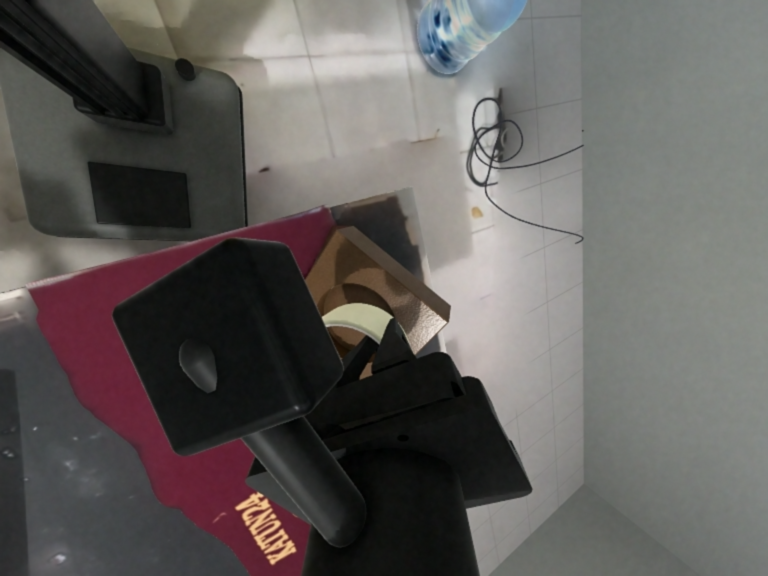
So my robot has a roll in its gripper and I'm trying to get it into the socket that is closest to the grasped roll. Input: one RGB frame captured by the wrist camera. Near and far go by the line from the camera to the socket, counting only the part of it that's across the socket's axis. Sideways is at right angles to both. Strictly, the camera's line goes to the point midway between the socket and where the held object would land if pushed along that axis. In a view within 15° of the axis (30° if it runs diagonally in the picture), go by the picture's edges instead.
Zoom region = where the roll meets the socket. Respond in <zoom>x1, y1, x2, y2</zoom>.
<zoom>270, 240, 490, 460</zoom>
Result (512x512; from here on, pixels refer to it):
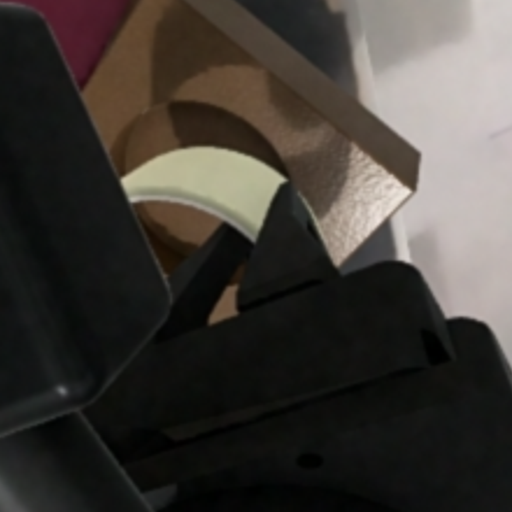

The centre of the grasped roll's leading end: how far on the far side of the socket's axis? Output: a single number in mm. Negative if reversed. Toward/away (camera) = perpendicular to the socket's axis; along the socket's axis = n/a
-14.2

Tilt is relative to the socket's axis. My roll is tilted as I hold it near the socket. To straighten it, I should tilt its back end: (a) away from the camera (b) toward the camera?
a

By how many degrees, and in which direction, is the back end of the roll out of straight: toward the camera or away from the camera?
9°, toward the camera

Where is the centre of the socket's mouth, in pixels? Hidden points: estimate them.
(196, 198)

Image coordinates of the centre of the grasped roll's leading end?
(210, 262)

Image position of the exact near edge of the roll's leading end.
(280, 174)

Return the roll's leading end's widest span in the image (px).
237 px

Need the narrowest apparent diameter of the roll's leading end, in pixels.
214 px

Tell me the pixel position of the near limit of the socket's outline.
(251, 124)

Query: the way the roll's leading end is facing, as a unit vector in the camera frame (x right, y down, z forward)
[0.19, -0.16, 0.97]

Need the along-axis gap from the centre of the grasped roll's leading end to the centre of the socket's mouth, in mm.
48.3 mm

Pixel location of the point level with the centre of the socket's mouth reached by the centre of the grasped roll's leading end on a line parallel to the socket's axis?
(249, 204)
